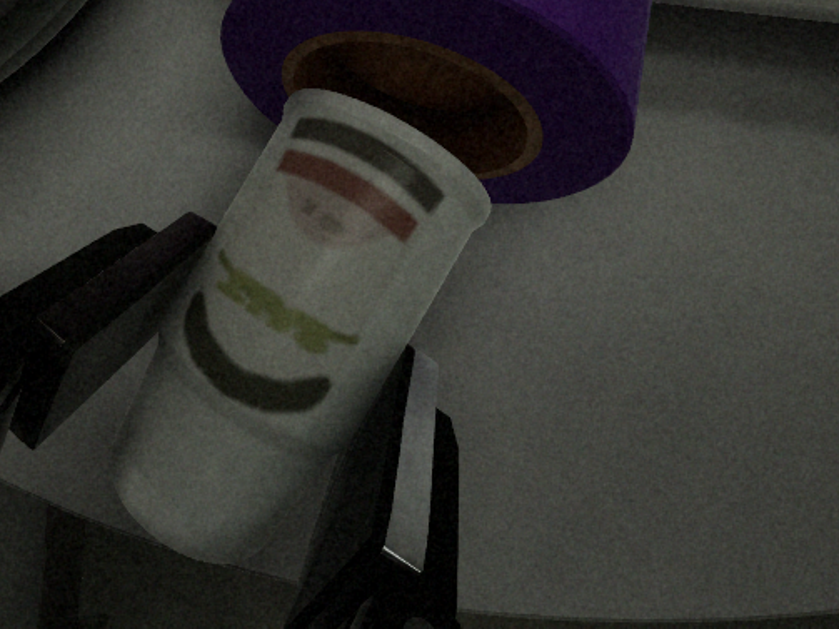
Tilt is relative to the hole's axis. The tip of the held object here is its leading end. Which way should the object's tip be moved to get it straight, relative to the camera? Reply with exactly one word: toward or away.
away
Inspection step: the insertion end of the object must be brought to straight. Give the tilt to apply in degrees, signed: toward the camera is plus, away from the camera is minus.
-7°
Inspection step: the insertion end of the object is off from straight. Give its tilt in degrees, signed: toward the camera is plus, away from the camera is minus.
7°
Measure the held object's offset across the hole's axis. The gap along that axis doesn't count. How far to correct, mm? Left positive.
-0.7 mm
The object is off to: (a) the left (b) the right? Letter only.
a
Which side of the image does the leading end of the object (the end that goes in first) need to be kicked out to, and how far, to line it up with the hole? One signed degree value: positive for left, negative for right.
11°
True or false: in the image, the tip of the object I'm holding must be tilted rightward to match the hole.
False
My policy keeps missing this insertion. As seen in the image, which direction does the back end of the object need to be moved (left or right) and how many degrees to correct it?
Right, 11 degrees
